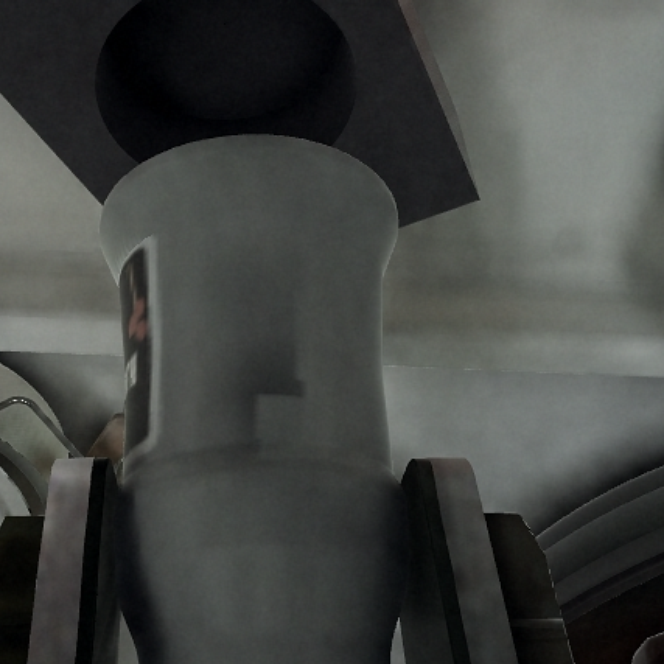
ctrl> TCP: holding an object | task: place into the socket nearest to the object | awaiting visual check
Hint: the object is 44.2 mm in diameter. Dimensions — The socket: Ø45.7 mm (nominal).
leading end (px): (248,227)
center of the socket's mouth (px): (226,95)
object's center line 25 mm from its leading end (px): (254,379)
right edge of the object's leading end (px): (395,223)
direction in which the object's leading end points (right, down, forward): [-0.03, -0.89, 0.46]
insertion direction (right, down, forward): [-0.03, -0.80, 0.60]
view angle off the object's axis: 56 degrees

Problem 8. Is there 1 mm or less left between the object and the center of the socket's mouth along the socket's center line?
no
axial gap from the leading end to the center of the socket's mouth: 34.4 mm
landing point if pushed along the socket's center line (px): (241,83)

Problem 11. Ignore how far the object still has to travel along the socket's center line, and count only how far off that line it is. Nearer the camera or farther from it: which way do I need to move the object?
Farther from it.

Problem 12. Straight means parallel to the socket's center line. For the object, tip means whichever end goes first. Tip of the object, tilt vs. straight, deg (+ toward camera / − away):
10°

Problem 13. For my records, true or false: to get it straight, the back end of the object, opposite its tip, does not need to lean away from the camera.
True
